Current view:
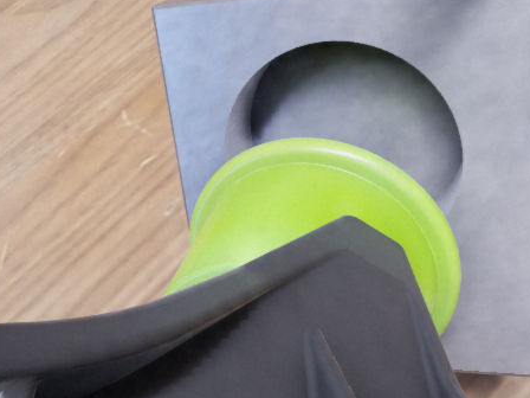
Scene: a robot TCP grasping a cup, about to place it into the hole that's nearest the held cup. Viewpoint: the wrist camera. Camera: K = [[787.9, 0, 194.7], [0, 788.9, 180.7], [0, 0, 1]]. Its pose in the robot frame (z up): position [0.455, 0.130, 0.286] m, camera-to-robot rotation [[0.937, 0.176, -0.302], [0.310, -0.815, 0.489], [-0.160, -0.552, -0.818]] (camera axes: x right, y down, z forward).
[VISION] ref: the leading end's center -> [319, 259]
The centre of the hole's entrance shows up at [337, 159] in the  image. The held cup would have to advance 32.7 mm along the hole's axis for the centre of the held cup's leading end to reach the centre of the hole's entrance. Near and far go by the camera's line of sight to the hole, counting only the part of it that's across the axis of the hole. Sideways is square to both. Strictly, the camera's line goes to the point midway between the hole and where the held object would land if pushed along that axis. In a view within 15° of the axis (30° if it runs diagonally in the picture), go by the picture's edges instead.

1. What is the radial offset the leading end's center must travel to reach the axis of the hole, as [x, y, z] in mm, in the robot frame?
[-3.7, 4.4, 6.4]
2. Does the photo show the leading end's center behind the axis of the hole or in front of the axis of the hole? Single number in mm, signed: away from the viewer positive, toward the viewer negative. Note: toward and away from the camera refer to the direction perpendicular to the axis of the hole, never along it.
6.2
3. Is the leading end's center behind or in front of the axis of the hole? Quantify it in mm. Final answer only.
6.2 mm behind
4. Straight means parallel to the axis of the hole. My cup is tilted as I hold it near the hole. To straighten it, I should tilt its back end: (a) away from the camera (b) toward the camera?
b
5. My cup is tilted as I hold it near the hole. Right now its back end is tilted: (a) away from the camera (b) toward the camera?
a
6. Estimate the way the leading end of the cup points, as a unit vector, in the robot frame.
[0.02, 0.88, -0.47]
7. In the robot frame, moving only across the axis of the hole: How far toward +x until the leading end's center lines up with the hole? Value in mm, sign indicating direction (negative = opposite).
-3.7
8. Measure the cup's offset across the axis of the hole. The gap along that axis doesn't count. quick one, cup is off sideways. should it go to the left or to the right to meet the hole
to the left
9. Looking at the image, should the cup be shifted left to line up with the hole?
Yes
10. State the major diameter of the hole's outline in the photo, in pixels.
241
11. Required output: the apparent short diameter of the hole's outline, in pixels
221
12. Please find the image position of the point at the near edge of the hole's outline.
[391, 52]
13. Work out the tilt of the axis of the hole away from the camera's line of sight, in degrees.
22
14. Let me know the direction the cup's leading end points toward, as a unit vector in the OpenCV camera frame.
[0.37, -0.46, 0.81]
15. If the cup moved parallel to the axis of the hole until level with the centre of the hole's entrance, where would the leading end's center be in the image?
[350, 194]
